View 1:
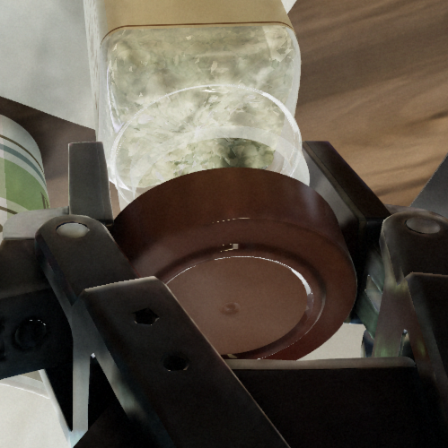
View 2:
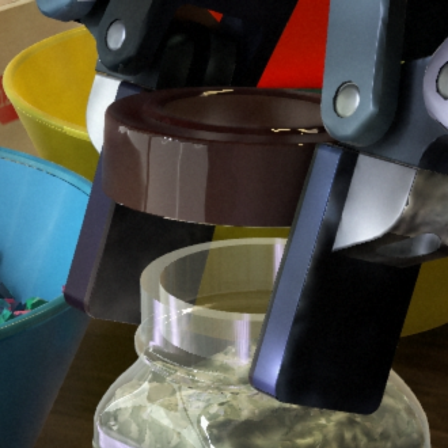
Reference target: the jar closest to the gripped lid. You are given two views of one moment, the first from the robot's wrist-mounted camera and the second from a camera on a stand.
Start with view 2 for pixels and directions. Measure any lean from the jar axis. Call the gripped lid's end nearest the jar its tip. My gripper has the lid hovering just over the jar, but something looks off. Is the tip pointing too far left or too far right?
Too far left.
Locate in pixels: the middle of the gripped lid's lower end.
(247, 192)
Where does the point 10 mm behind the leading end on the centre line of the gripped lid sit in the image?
(250, 128)
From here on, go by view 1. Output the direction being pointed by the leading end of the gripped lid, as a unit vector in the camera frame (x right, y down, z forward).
[-0.02, -0.63, 0.78]
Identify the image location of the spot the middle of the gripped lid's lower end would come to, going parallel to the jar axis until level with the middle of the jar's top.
(206, 200)
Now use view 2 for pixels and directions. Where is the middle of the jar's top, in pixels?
(261, 277)
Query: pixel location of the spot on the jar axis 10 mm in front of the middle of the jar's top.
(261, 216)
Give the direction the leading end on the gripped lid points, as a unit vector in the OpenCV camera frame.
[-0.05, 0.96, 0.29]
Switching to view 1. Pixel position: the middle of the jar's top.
(214, 195)
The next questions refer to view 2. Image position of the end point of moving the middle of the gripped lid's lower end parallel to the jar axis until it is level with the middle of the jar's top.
(248, 277)
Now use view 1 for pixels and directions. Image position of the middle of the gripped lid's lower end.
(218, 255)
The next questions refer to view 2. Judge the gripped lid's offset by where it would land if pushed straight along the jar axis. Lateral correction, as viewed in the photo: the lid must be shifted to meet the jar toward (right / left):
Right
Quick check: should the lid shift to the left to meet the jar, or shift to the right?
It should shift to the right.
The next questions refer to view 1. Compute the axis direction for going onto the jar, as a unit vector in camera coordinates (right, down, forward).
[-0.05, -0.69, 0.72]
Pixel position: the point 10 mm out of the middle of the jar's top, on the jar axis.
(223, 234)
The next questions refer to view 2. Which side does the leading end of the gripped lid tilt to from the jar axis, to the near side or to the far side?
near side
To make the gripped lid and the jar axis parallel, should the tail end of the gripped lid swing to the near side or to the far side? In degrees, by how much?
4 deg to the near side
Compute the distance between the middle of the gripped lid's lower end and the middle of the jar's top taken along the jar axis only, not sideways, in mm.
13.9
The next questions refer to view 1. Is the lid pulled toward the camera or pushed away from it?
pushed
